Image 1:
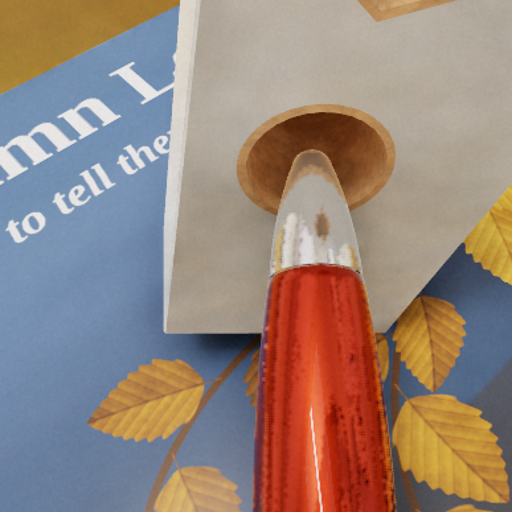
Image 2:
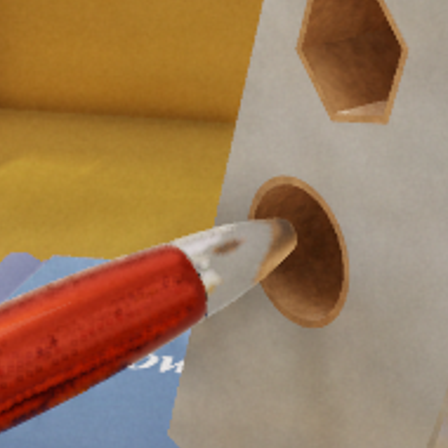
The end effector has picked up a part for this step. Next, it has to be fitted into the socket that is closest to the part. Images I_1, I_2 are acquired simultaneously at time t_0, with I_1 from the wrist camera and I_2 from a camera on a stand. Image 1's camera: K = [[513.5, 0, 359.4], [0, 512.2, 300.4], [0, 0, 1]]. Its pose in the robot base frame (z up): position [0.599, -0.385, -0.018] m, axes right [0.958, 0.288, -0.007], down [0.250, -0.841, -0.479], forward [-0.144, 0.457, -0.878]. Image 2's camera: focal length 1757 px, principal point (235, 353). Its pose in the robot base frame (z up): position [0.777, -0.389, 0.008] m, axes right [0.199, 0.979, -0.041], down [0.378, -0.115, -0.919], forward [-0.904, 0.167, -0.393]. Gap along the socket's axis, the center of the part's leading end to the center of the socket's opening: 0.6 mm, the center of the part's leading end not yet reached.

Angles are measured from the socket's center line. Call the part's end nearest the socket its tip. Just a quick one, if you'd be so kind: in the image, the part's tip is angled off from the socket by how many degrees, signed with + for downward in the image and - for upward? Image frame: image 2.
-7°

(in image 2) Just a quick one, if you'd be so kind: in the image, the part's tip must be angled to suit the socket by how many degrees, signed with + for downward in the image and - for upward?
+7°

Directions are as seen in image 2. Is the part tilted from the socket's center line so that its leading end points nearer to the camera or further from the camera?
Nearer

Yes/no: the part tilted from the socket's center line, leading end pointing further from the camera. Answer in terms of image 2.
No
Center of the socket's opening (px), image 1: (317, 169)
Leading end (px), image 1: (311, 157)
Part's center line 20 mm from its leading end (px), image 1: (318, 326)
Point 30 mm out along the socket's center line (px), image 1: (363, 410)
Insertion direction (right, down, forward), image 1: [-0.18, -0.86, 0.47]
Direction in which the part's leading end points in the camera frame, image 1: [-0.06, -0.95, 0.30]
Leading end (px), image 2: (289, 232)
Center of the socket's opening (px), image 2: (296, 252)
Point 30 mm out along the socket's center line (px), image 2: (91, 318)
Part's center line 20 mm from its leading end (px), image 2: (148, 298)
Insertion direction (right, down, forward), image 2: [0.78, -0.27, 0.56]
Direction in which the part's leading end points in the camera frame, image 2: [0.83, -0.41, 0.38]
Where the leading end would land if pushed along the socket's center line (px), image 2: (293, 230)
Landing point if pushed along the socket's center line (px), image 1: (311, 154)

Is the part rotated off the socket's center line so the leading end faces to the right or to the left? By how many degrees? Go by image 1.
7° right
